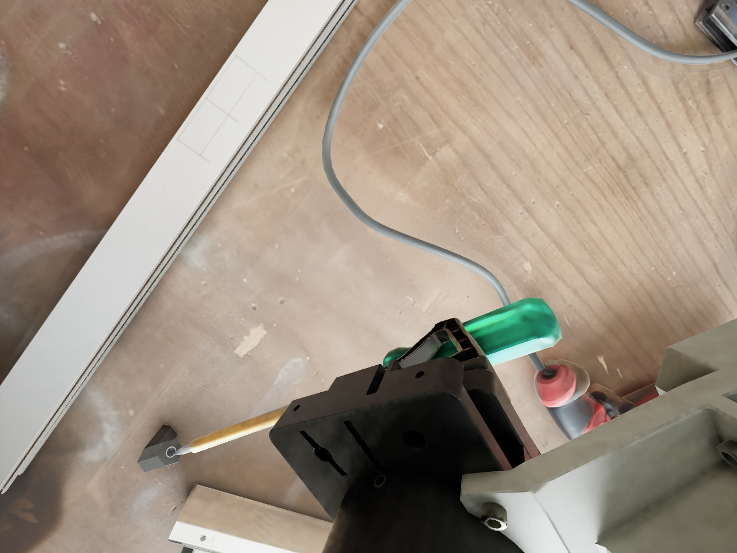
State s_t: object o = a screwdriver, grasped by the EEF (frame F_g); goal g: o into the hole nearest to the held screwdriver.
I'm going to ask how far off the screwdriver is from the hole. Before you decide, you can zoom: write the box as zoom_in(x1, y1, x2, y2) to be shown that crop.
zoom_in(150, 410, 250, 510)
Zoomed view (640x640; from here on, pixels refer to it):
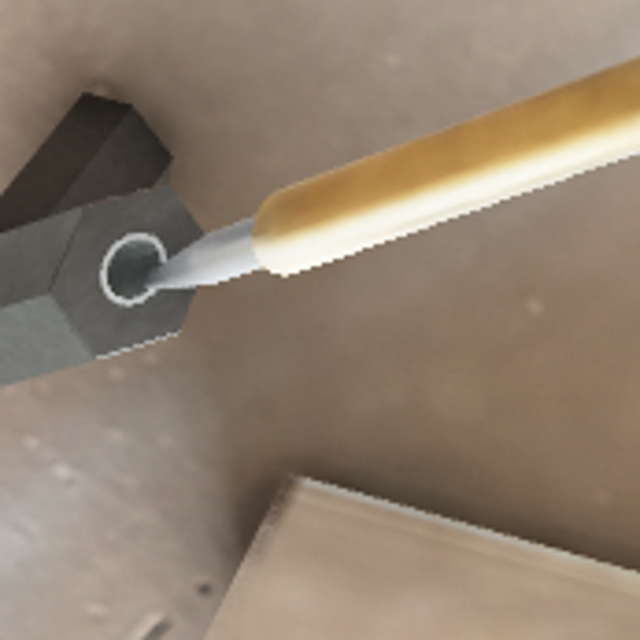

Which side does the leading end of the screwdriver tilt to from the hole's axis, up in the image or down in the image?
down
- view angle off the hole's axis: 29°
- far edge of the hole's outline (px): (161,260)
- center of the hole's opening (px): (134,268)
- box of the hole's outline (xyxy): [106, 238, 161, 299]
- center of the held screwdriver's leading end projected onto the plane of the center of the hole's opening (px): (140,283)

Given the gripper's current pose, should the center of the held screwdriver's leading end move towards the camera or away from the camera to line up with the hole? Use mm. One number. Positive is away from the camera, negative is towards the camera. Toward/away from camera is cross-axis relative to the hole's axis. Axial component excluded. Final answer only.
-0.6
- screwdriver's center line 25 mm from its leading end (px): (282,232)
